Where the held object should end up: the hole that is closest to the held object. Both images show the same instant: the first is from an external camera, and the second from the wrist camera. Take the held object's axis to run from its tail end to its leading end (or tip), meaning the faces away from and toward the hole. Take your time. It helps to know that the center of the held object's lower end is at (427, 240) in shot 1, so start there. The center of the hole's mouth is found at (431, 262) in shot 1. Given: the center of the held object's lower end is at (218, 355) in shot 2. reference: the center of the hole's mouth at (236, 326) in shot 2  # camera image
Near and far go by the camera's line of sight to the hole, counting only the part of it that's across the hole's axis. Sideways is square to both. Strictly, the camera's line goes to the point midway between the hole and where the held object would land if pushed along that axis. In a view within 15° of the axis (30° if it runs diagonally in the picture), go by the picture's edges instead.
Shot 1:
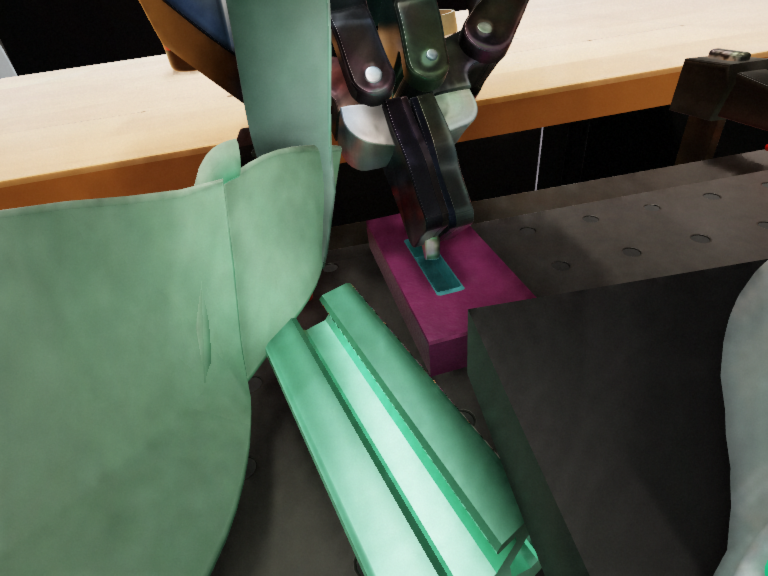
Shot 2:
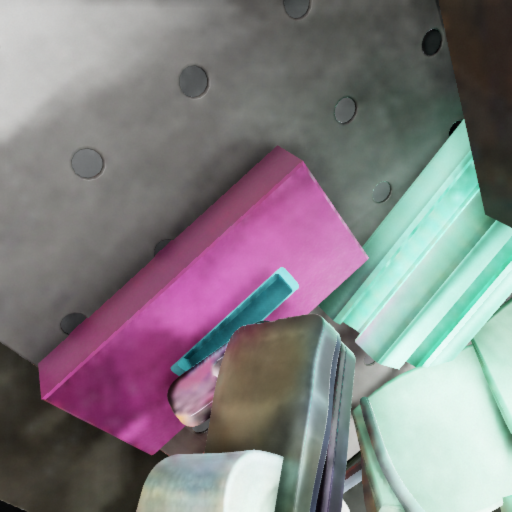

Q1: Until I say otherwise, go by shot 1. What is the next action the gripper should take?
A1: Swing the held object's tail end 2.2° left and 2.8° farther from the camera, pivoting on its leading end. Turn it 12.1° counterclockwise, as seen from its tail end. Move the held object 6.6 mm closer to the camera. Then guide it straight in.
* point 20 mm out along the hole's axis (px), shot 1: (428, 204)
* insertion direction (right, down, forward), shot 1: [0.11, 0.80, 0.59]
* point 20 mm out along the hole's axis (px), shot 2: (275, 385)
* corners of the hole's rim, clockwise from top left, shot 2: (176, 364), (277, 272), (293, 290), (196, 379)
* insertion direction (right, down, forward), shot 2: [-0.41, -0.45, 0.79]
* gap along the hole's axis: 4.3 mm
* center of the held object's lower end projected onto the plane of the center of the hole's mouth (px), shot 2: (211, 343)
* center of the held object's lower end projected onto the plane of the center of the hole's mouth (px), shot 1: (427, 251)

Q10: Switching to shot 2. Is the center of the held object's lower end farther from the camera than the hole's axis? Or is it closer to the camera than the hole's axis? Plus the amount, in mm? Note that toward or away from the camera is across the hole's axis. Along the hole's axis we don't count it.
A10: farther, 0.5 mm

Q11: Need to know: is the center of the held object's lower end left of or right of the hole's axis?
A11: left
